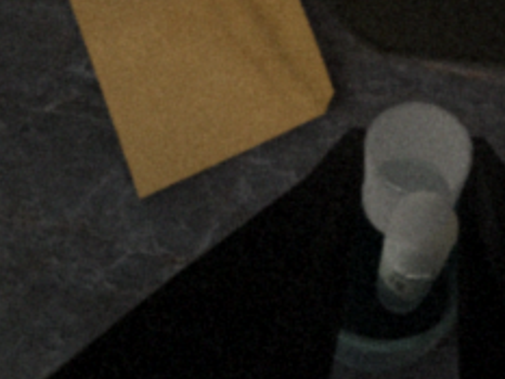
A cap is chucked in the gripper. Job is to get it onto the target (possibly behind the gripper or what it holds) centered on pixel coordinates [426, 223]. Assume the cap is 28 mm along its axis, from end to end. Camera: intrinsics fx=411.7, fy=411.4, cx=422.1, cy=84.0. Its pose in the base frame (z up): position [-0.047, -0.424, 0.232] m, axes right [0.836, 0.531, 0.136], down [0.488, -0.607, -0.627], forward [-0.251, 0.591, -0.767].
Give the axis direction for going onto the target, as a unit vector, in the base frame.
[0.00, 0.00, -1.00]
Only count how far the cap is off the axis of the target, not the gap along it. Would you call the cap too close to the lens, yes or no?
Yes
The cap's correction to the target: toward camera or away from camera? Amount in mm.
Away from camera, 3.9 mm.
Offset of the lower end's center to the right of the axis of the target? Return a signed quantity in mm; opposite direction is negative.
-7.7
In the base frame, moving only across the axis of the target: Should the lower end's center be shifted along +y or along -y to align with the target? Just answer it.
+y
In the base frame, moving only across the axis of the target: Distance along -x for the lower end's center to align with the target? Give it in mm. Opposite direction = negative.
-6.4
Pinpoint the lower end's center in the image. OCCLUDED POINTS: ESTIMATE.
(408, 195)
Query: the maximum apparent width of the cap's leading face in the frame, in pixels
91
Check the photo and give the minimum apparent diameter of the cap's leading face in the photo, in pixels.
86
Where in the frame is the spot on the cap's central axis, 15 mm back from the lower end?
(414, 170)
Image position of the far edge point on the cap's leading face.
(421, 157)
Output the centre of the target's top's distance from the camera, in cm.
14.3 cm
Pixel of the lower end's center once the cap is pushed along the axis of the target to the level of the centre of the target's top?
(400, 226)
